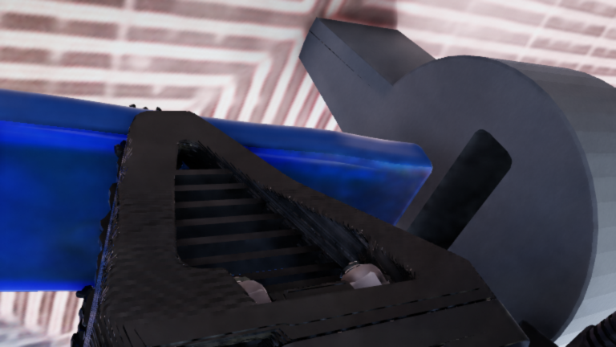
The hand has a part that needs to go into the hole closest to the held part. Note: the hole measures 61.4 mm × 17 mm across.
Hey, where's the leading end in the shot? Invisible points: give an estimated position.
(386, 220)

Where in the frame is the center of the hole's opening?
(446, 212)

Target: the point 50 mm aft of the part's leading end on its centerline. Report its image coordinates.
(236, 211)

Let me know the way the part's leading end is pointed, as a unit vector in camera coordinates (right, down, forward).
[0.88, 0.08, 0.47]

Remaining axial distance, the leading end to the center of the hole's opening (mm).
24 mm

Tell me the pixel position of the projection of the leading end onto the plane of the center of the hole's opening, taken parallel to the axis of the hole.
(439, 215)

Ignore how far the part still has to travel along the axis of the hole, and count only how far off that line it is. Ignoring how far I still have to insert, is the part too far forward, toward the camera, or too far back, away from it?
It's too far back.

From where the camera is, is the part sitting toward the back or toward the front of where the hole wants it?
back

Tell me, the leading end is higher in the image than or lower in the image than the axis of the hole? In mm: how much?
Lower, 1 mm

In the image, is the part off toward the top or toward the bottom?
Bottom

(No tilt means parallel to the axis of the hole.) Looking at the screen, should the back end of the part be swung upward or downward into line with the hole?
downward

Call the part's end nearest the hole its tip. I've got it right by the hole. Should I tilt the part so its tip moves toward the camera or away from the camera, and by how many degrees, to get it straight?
Tip away from the camera, 7°

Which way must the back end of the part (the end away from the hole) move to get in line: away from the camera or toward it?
Toward it
